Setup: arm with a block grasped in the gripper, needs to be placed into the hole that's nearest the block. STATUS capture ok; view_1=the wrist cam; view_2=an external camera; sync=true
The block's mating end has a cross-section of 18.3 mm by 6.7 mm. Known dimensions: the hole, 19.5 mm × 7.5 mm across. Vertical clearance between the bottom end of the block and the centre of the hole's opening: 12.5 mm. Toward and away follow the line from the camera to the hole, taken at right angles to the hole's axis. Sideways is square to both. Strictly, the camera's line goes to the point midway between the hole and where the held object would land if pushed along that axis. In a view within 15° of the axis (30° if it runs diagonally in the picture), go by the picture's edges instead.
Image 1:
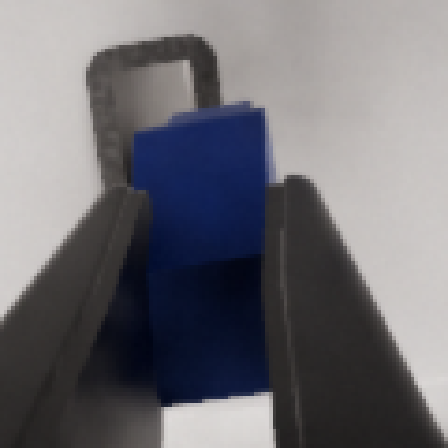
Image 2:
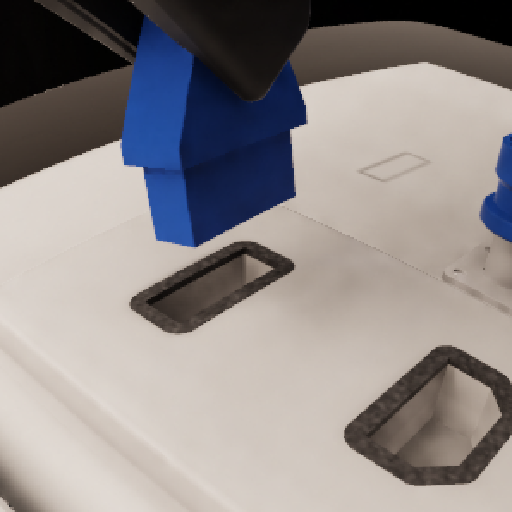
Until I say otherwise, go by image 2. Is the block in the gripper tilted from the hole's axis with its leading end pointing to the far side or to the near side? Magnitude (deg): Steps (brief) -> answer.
If it were straight, the block would be seen about 62° from end-on
It's seen about 70° from end-on
Its back end leans 70 - 62 = 8° to the far side, so its leading end points to the near side
Answer: Near side, 8 deg

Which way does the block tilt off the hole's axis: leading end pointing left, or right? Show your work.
Leading end at (228, 215)
10 mm back along its center line: (219, 137)
If it were straight, that would be at (229, 140)
The difference has a component of 10.7 px left
At about 8.76 px/mm, that's 10.7 / 8.76 = 1.2 mm
Its back end leans asin(1.2 / 10) = 7° that way, so its leading end points right
Answer: Right

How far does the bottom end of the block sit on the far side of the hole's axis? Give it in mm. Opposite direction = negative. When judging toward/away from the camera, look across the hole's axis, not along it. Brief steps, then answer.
Image 2: leading end at (228, 215), hole at (214, 282)
Image 1: leading end at (231, 213), hole at (165, 169)
Let g be the gap along the axis, d the offset away from image 2's camera, and s the offset to the right in image 2
s ≈ 1.9 mm
In image 2 it looks 8.1 mm out along the axis: 0.83 g + 0.56 d - 0.01 s = 8.1
In image 1 it looks 5.4 mm out along the axis: 0.26 g - 0.8 d - 0.54 s = 5.4
Solving: g = 12.5 mm, d = -4.0 mm
Answer: -4.0

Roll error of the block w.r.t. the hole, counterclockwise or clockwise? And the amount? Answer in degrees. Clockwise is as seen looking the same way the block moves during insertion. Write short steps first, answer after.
Across its leading end, its midline runs from (174, 243) to (275, 192)
Matched to the hole, that would run from (171, 242) to (279, 193)
So it's rolled about 4° counterclockwise
Answer: Counterclockwise, 4 deg

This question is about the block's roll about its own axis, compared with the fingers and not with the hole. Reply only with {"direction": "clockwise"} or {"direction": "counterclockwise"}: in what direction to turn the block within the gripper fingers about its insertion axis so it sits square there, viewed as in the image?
{"direction": "clockwise"}

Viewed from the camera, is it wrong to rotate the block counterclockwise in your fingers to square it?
Yes
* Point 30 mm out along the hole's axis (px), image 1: (204, 274)
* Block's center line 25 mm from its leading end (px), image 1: (214, 327)
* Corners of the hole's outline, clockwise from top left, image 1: (109, 71), (192, 57), (218, 262), (139, 275)
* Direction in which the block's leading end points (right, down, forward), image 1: [0.16, -0.35, 0.92]
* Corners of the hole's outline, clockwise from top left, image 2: (143, 301), (244, 246), (281, 265), (179, 324)
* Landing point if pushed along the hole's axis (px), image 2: (228, 297)
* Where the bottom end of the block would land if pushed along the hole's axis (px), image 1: (212, 176)
